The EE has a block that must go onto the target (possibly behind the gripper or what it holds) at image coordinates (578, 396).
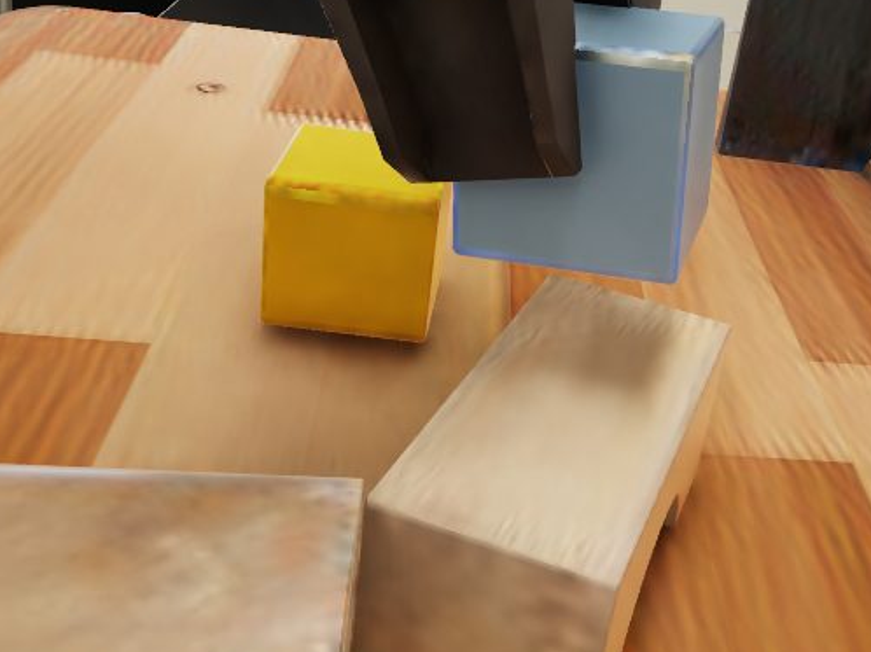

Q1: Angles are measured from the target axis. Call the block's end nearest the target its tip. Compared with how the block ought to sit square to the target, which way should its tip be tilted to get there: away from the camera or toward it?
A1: Away from the camera

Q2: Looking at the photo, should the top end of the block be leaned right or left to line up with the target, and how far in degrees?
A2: Right, 6°

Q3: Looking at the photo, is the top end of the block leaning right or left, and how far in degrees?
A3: Left, 6°

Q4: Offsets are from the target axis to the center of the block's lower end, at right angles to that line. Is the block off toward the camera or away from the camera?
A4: away from the camera

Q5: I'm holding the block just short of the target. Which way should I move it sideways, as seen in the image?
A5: Right.

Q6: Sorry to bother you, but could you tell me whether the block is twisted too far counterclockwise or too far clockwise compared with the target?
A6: Counterclockwise

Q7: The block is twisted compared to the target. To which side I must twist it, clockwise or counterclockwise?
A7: Clockwise
